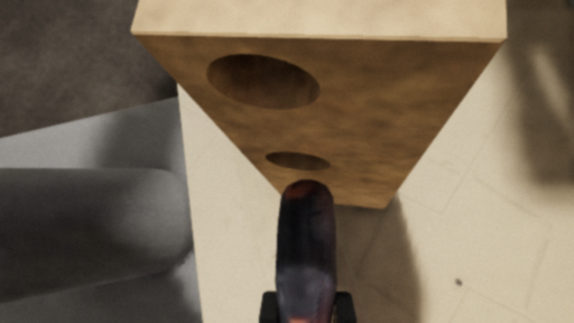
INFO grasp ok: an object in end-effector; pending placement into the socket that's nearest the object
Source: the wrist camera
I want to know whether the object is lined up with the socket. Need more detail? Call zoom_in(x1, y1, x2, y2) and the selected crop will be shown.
zoom_in(180, 83, 420, 323)
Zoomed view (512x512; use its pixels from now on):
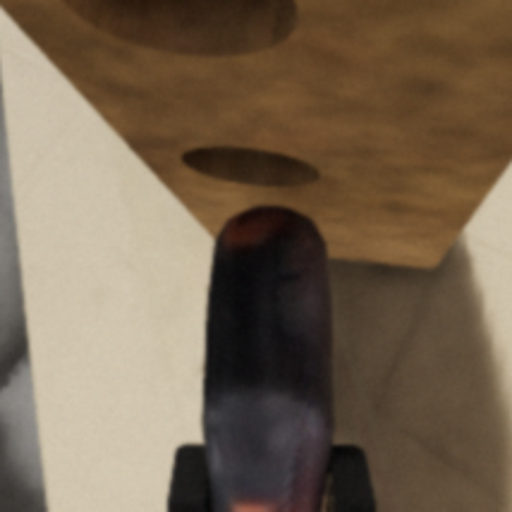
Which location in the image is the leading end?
[269, 208]
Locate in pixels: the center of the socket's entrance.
[250, 168]
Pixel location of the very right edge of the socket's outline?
[320, 177]
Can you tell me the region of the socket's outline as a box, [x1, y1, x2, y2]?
[181, 146, 320, 186]
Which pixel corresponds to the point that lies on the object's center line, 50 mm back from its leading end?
[271, 438]
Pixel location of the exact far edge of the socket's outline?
[249, 185]
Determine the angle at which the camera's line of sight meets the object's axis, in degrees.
78 deg
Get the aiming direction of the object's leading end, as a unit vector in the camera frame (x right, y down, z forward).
[0.01, -0.97, 0.26]
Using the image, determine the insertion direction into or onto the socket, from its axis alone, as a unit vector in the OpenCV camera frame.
[0.13, -0.96, 0.26]
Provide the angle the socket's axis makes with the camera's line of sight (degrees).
75 deg
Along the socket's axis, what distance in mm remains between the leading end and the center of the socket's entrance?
5.2 mm
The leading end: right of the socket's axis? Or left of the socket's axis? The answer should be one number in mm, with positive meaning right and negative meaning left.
5.2
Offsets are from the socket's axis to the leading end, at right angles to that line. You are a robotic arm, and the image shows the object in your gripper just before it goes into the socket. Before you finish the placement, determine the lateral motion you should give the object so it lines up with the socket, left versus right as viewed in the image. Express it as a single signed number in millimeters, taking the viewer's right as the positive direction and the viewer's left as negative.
-5.2 mm
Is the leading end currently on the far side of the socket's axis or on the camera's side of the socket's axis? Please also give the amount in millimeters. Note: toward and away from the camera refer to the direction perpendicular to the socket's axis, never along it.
far side, 13.5 mm
